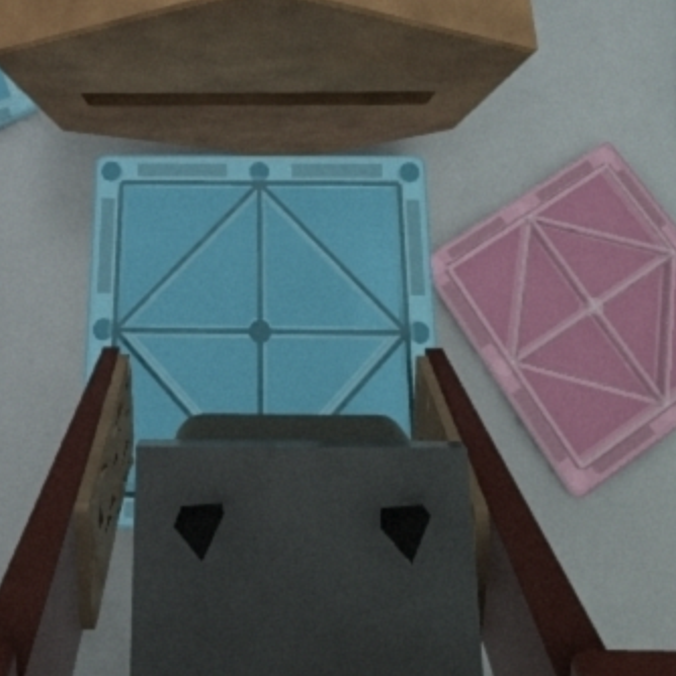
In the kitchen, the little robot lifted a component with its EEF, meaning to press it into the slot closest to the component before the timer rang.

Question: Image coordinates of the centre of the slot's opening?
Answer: x=256, y=99
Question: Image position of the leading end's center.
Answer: x=259, y=156
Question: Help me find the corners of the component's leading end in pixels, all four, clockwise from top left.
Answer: x=98, y=154, x=422, y=155, x=416, y=158, x=103, y=158
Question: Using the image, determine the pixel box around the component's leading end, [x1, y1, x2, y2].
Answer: [98, 154, 422, 158]
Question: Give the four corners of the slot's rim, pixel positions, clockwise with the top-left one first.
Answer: x=79, y=93, x=436, y=91, x=425, y=104, x=89, y=106
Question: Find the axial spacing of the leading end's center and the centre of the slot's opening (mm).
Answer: 12.3
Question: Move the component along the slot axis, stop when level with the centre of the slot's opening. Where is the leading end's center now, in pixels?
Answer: x=258, y=105
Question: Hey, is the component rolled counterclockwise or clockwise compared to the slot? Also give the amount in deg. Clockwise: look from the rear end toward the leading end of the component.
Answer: 0.1° clockwise
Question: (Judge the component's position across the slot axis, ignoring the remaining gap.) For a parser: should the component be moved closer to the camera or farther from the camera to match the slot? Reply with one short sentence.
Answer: It should be moved closer to the camera.
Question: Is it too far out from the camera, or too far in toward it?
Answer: Too far out from the camera, 5.2 mm.
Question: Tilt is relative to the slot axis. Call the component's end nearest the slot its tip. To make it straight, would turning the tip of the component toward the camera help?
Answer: No
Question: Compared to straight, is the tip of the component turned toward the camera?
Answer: Yes
